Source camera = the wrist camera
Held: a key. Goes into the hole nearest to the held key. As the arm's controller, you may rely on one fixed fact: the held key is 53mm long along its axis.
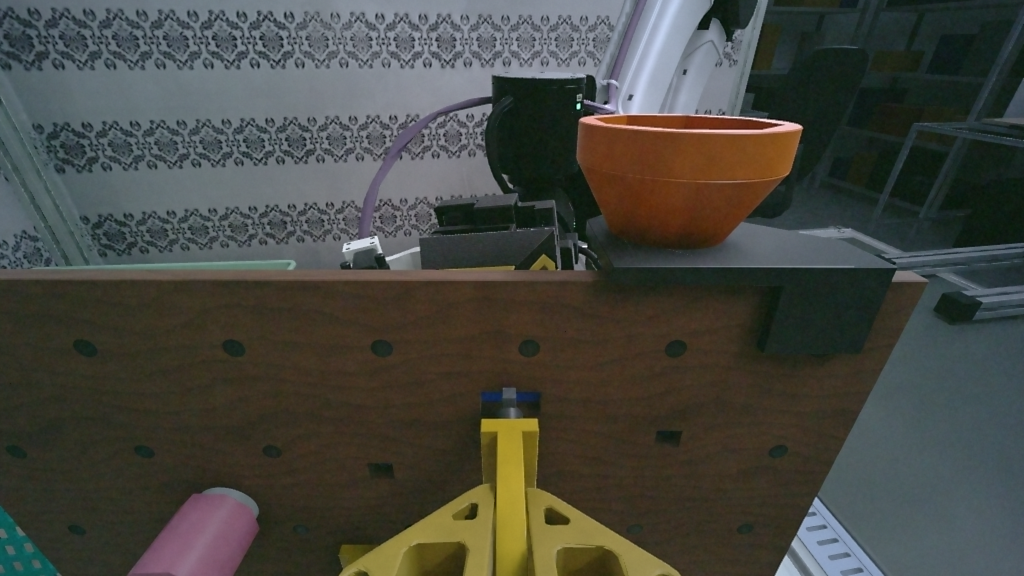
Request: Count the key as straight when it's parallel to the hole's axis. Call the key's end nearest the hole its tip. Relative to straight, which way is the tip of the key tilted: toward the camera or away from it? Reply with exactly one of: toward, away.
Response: toward
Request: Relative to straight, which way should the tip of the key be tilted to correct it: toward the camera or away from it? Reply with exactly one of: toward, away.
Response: away
